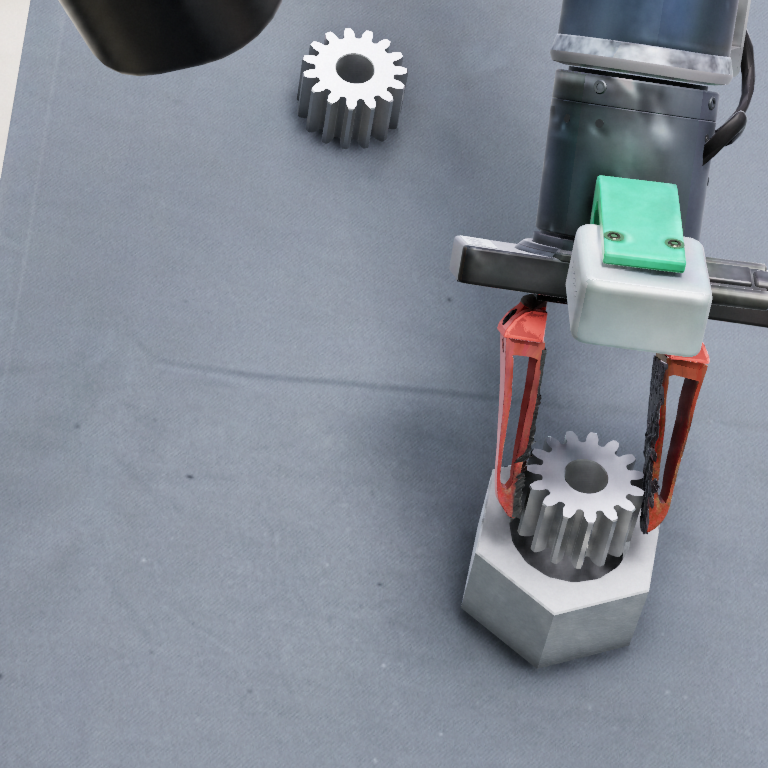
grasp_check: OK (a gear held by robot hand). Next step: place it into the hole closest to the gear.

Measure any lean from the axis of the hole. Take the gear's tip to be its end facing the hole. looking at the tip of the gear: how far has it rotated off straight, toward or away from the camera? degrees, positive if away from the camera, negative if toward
-8°
